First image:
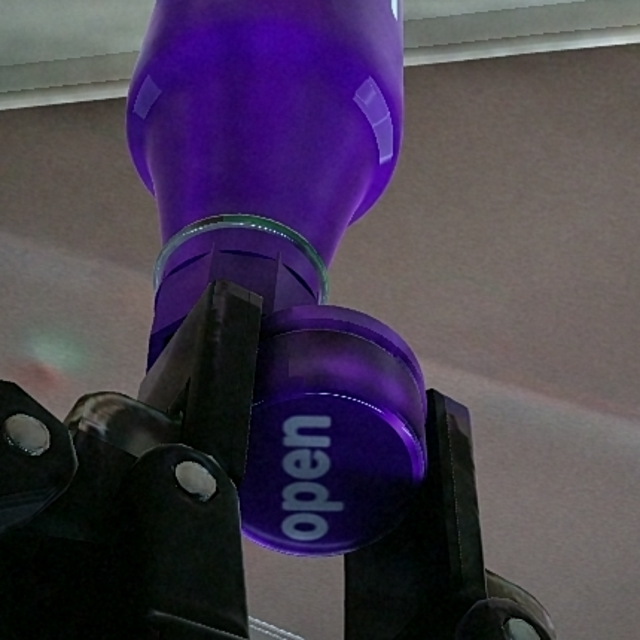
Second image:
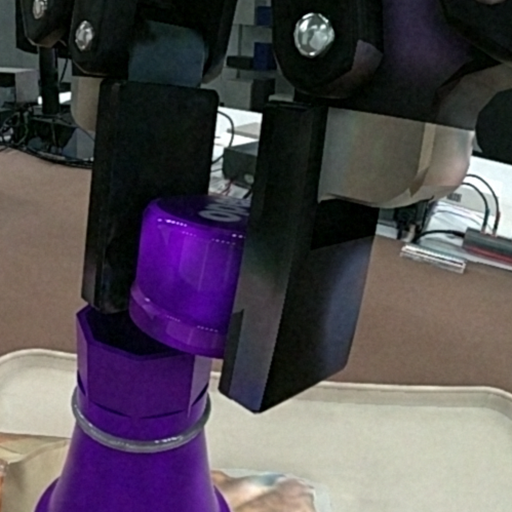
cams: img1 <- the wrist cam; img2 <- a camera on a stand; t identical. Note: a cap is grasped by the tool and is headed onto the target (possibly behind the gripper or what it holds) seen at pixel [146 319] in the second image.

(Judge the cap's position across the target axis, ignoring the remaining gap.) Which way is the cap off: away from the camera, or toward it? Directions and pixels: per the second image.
toward
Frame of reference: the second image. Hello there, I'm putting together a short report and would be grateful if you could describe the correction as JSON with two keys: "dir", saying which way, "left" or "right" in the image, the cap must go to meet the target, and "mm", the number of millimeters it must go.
{"dir": "left", "mm": 12.0}
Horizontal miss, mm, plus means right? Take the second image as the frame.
12.0 mm
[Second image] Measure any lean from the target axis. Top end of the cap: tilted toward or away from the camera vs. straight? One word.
away
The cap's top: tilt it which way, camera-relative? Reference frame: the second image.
Toward the camera.
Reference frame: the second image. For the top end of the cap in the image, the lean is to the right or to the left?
right
